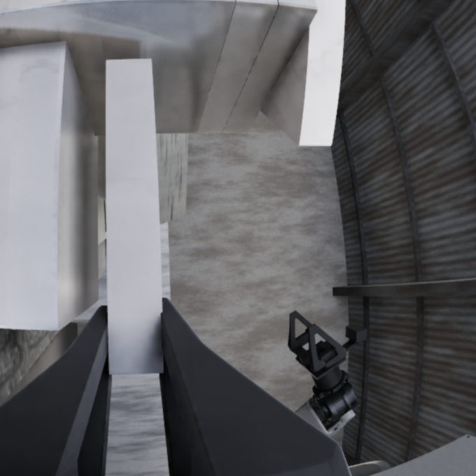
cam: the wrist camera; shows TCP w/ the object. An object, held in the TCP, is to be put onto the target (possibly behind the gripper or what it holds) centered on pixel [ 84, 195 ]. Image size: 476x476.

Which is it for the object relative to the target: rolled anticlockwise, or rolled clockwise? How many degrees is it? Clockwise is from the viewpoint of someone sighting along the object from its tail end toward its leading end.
clockwise, 0.6 degrees
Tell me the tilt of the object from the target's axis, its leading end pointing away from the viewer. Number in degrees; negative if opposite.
-0.8
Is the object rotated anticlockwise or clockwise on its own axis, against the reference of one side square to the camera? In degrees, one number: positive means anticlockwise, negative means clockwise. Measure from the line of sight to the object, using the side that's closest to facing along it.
-8.1
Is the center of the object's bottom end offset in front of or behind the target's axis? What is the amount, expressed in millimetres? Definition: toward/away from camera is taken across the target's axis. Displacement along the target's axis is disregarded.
Can't tell exactly from this view: probably between 15 mm in front and 3 mm in front. I'd look again from closer, or from another side.
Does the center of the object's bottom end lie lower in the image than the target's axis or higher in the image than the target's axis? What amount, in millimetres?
lower, 12 mm
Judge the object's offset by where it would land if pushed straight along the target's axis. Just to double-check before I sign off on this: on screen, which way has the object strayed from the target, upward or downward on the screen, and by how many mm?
Downward, 12 mm
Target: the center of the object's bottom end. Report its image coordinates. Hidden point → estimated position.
[116, 221]
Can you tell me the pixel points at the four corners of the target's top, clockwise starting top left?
[65, 26], [98, 129], [99, 301], [58, 332]
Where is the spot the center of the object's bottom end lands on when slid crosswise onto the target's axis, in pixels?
[116, 194]
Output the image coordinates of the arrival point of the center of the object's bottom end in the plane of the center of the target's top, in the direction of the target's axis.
[82, 222]
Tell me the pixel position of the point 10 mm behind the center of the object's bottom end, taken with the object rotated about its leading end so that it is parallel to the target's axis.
[140, 221]
